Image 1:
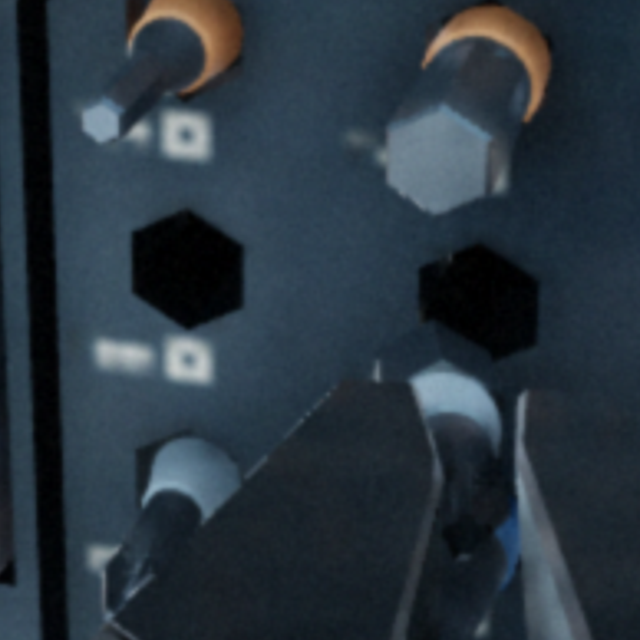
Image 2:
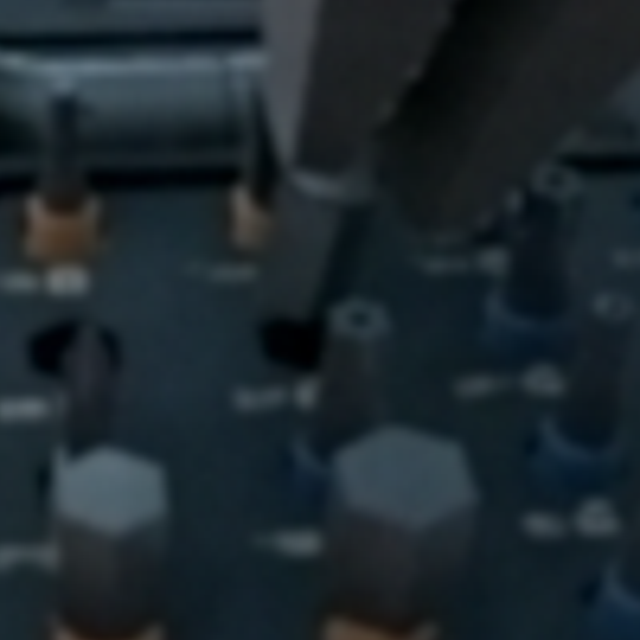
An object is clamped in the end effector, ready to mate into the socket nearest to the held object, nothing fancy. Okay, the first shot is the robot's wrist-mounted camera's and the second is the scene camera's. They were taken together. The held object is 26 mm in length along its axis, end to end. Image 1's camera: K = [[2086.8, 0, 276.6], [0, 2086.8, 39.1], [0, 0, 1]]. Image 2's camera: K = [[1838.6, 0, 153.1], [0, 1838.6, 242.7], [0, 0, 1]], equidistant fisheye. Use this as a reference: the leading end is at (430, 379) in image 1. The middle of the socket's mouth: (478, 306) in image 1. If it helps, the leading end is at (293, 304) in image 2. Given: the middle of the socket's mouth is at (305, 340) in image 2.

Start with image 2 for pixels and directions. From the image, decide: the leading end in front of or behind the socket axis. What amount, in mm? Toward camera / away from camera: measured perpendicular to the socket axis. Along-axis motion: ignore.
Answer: in front, 3 mm
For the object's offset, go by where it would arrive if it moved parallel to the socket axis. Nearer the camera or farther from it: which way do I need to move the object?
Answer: Farther from it.
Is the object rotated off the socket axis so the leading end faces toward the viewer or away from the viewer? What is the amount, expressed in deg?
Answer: toward, 16°
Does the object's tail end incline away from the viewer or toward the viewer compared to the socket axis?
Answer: away
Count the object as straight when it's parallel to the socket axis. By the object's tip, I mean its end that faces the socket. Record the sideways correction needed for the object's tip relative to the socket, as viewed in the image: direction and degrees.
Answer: Right, 11°
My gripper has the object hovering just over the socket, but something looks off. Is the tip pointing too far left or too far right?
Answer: Too far left.
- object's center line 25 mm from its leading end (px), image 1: (464, 529)
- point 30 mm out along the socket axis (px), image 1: (361, 590)
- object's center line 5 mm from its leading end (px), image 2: (312, 244)
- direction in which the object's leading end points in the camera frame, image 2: [-0.25, 0.90, 0.36]
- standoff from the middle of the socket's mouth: 5 mm
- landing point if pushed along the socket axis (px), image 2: (288, 360)
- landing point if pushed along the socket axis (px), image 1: (449, 336)
